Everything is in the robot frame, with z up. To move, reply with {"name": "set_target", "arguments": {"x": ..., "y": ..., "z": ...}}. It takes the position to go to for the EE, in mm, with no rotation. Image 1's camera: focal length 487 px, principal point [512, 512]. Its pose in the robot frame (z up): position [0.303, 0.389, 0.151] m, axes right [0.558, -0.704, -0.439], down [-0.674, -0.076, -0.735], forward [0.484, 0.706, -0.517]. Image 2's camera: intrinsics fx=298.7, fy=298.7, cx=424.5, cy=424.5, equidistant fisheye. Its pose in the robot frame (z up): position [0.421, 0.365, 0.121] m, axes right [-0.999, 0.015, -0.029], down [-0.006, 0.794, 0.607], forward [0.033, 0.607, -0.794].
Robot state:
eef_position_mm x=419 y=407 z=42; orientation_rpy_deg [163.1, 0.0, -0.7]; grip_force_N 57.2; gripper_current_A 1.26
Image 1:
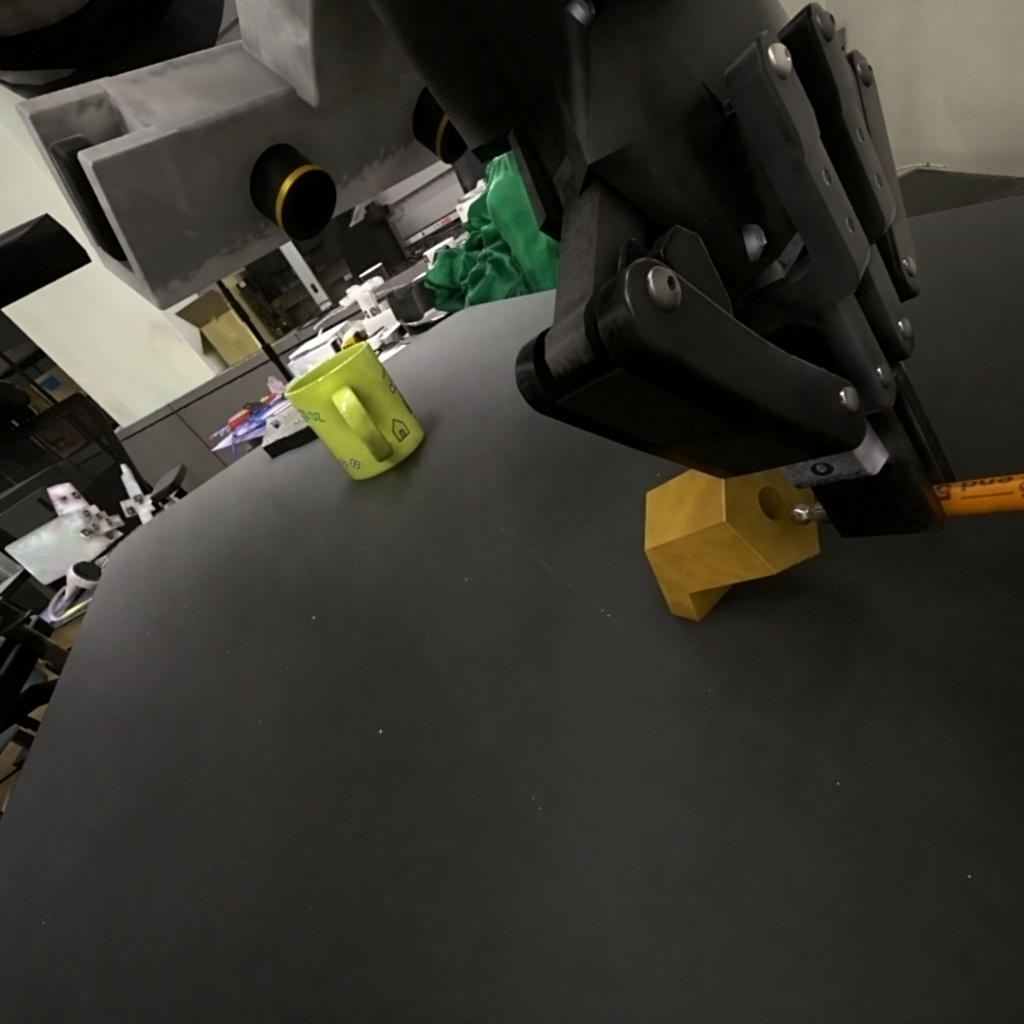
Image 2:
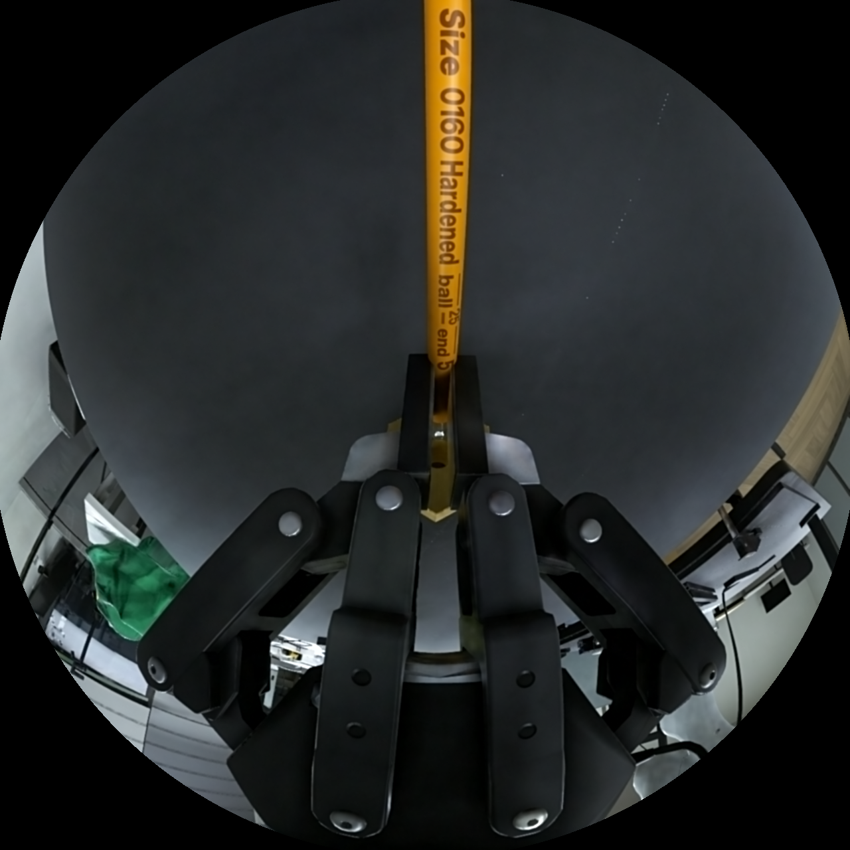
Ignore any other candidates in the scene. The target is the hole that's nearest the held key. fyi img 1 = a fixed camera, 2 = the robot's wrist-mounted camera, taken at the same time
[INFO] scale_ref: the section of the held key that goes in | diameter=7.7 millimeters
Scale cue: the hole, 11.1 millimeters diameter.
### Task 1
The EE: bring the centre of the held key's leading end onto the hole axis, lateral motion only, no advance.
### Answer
{"name": "set_target", "arguments": {"x": 419, "y": 410, "z": 47}}
